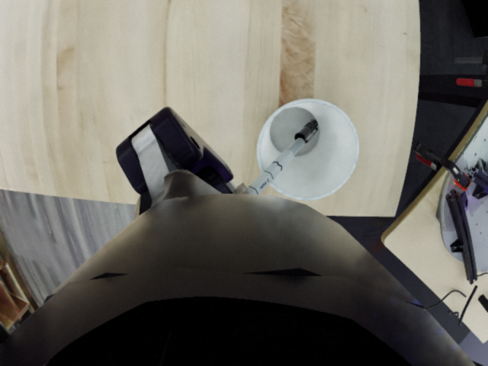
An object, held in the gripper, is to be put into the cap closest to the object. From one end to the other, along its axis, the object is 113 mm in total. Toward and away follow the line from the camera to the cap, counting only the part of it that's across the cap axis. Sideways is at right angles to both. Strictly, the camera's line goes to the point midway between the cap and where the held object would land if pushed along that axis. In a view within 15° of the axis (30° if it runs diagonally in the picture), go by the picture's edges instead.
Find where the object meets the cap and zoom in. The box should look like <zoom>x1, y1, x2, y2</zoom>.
<zoom>250, 90, 350, 190</zoom>
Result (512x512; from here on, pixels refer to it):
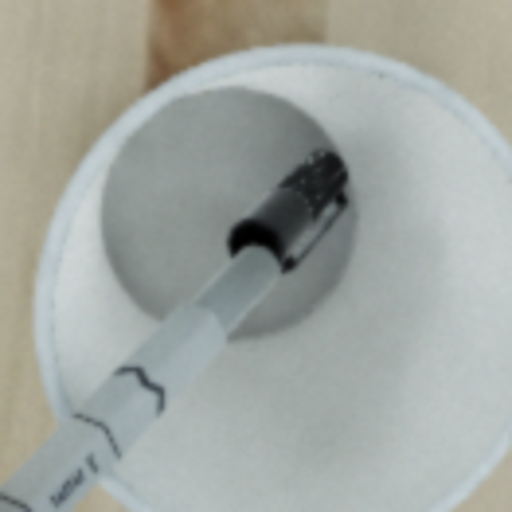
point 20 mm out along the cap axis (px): (217, 288)
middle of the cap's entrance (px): (255, 247)
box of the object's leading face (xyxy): [237, 245, 279, 286]
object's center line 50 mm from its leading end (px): (133, 397)
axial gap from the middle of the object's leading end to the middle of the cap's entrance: 9.6 mm

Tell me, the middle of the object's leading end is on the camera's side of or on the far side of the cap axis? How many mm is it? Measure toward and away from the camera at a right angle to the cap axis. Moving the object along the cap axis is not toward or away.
camera's side, 3.4 mm

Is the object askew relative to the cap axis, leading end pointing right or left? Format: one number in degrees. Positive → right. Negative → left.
+0.9
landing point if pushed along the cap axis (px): (275, 247)
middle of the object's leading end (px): (258, 266)
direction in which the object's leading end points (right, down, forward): [0.57, -0.55, 0.61]

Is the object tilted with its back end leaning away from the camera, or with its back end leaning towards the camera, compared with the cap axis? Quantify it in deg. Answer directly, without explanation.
away, 4.4°

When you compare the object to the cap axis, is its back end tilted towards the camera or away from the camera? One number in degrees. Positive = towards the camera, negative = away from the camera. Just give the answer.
-4.4
